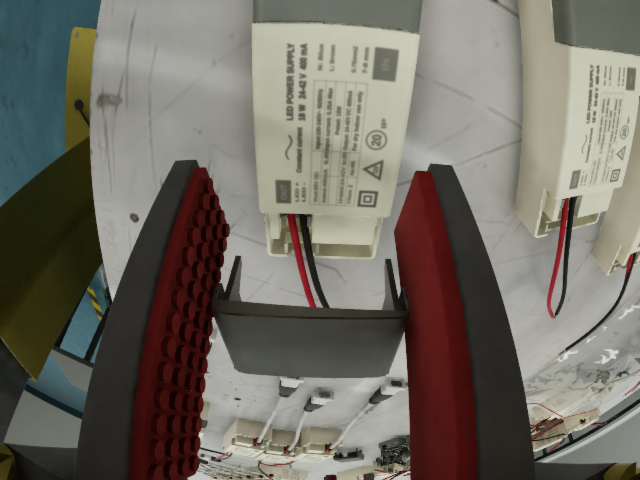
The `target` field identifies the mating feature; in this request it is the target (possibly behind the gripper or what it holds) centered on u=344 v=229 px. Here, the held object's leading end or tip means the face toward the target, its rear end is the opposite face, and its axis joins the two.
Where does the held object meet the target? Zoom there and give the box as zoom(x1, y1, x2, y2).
zoom(210, 190, 420, 400)
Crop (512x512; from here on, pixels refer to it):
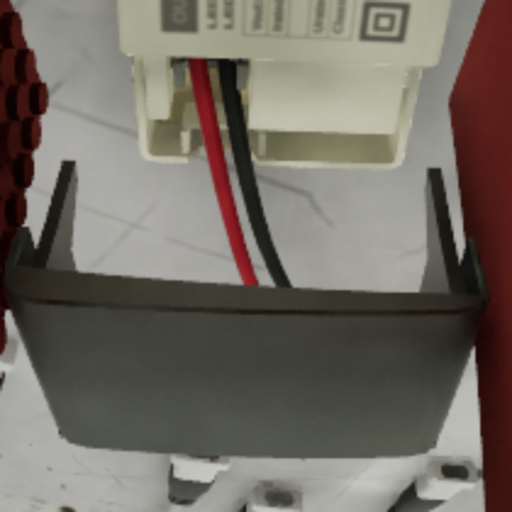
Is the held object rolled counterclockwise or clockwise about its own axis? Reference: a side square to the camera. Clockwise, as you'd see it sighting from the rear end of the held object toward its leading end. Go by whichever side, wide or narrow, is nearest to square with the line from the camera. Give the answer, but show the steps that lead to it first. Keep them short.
Across its leading end, its midline runs from [80, 239] to [423, 247]
Square to the camera, that would run from [79, 234] to [422, 251]
So it's rolled about 2° counterclockwise
=> counterclockwise
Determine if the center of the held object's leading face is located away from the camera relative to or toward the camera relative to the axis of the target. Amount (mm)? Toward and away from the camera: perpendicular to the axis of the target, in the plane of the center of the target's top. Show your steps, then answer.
Leading end at [250, 245], target at [327, 95]
Gap along the axis ≈ 26.3 mm
Pushed straight on, it lands at [254, 91]
Its miss has a component of 6.9 px toward the camera
Scale that way ≈ 6.25 px/mm
Offset = 6.9 / 6.25 = 1.1 mm
=> toward, 1.1 mm
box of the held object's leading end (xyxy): [62, 159, 440, 312]
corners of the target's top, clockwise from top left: [250, 51], [410, 56], [396, 135], [248, 132]
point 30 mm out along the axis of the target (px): [344, 276]
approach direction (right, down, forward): [0.00, -0.63, 0.78]
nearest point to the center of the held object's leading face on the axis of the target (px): [342, 249]
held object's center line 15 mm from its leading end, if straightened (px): [248, 369]
